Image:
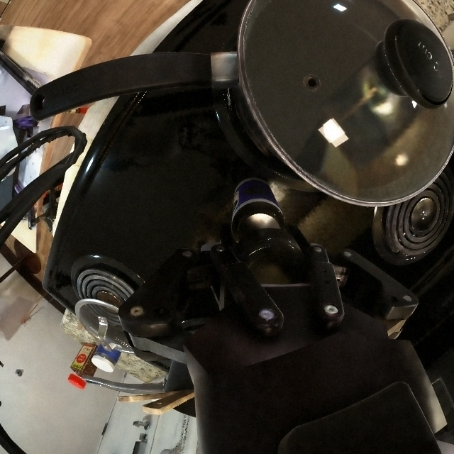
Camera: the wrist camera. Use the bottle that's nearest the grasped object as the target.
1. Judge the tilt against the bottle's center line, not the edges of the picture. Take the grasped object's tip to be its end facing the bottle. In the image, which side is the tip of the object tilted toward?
Left
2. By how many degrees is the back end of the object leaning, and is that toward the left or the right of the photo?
5°, toward the right.
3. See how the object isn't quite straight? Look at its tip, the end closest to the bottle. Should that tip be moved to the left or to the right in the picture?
Right
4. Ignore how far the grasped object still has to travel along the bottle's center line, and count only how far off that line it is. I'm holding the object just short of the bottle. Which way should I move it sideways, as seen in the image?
Left.
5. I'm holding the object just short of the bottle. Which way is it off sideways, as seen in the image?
Right.
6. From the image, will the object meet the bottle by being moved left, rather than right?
Yes
